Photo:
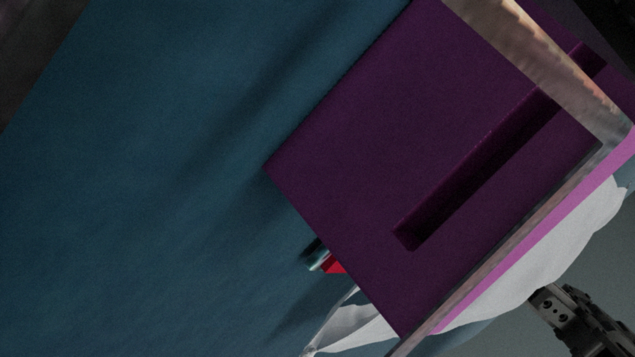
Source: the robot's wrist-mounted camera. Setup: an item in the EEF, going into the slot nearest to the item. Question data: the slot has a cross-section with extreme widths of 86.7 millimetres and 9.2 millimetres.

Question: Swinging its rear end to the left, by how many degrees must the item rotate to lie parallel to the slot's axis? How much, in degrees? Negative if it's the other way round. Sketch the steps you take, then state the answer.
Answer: Leading end at (496, 256)
50 mm back along its center line: (383, 235)
If it were straight, that would be at (426, 252)
The difference has a component of 43.8 px to the left
At about 5.65 px/mm, that's 43.8 / 5.65 = 7.8 mm
Its rear end leans asin(7.8 / 50) = 9° that way, so its leading end points to the right
Final answer: -9
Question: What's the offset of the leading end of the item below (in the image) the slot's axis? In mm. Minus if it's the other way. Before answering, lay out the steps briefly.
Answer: Leading end at (496, 256), slot at (513, 131)
Gap along the axis ≈ 27.4 mm
Pushed straight in, it lands at (520, 257)
Its miss has a component of 126.3 px toward the bottom of the picture
Scale that way ≈ 3.78 px/mm
Offset = 126.3 / 3.78 = 33.4 mm
Final answer: 33.4
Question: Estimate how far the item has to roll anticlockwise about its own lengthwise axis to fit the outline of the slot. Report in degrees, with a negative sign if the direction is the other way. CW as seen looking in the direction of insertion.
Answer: -1
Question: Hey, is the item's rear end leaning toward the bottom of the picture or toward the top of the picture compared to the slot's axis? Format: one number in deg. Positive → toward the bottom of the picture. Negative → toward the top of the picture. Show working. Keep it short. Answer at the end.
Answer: Leading end at (496, 256)
50 mm back along its center line: (383, 235)
If it were straight, that would be at (426, 252)
The difference has a component of 17.8 px toward the top of the picture
At about 5.98 px/mm, that's 17.8 / 5.98 = 3.0 mm
Its rear end leans asin(3.0 / 50) = 3° that way, so its leading end points toward the bottom of the picture
Final answer: -3
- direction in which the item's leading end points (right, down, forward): [0.58, 0.16, 0.80]
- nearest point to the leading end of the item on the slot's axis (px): (488, 112)
